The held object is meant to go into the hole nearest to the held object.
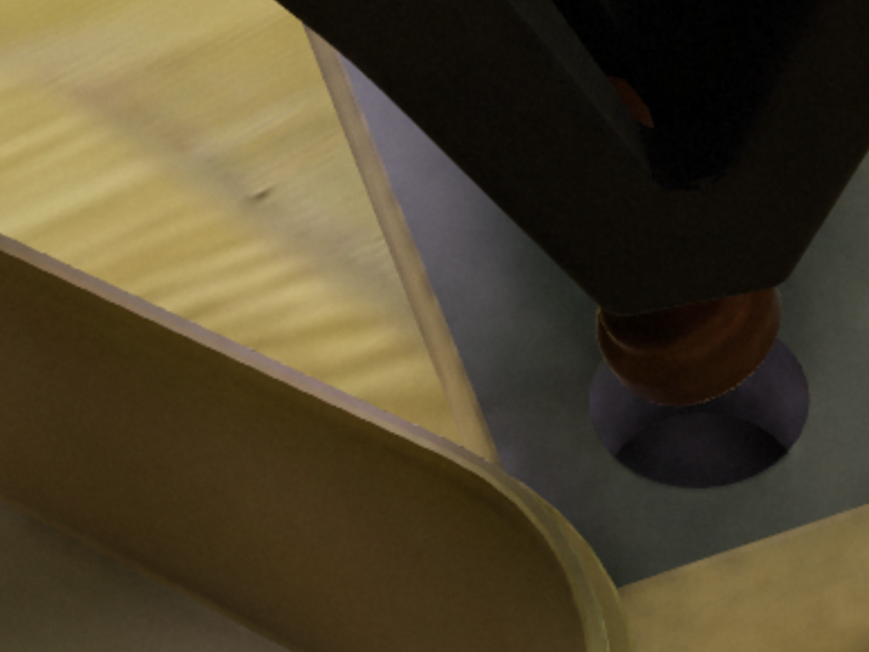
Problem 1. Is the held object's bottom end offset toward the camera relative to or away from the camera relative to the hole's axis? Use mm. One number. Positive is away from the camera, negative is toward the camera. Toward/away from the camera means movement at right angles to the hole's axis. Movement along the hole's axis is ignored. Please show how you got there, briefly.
Leading end at (696, 330), hole at (699, 397)
Gap along the axis ≈ 8.0 mm
Pushed straight in, it lands at (698, 390)
Its miss has a component of 7.0 px away from the camera
Scale that way ≈ 8.88 px/mm
Offset = 7.0 / 8.88 = 0.8 mm
Answer: +0.8

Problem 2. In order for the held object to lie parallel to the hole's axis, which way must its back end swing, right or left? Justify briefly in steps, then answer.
Leading end at (696, 330)
10 mm back along its center line: (653, 256)
If it were straight, that would be at (693, 245)
The difference has a component of 40.4 px left
At about 12.65 px/mm, that's 40.4 / 12.65 = 3.2 mm
Its back end leans asin(3.2 / 10) = 19° that way, so its leading end points right
Answer: Right

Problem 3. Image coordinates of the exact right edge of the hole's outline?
(809, 393)
